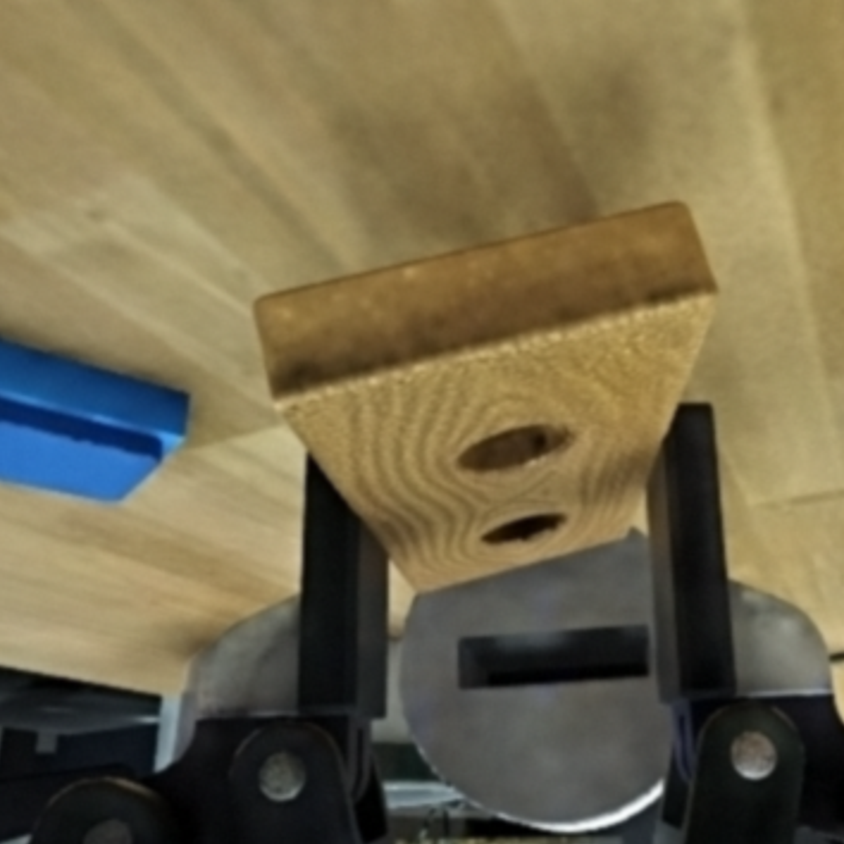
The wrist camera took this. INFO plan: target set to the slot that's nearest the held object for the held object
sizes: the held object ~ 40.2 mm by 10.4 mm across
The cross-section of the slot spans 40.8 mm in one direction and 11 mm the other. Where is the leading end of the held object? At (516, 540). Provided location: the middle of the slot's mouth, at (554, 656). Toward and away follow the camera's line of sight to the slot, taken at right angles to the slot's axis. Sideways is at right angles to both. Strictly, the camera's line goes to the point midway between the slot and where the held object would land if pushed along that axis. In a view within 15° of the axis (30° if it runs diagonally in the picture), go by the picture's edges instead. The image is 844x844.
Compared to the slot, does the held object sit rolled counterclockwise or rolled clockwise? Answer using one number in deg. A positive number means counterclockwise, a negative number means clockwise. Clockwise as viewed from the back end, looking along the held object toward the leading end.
13
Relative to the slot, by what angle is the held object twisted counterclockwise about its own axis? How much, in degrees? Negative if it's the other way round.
13
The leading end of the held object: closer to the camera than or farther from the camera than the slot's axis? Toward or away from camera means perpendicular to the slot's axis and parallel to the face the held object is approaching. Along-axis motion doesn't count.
Farther
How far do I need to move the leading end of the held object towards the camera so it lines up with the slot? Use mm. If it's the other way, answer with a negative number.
16.0
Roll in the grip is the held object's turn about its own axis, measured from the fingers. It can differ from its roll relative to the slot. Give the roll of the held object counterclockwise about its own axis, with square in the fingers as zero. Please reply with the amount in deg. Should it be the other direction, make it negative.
14
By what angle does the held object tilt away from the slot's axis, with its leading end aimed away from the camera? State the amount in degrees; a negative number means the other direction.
7
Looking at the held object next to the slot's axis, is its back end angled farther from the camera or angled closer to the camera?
Closer
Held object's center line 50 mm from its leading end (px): (505, 447)
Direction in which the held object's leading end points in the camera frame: [-0.04, 0.26, 0.96]
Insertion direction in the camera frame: [0.06, 0.35, 0.93]
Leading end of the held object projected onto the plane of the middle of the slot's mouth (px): (534, 586)
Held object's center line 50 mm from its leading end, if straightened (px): (466, 414)
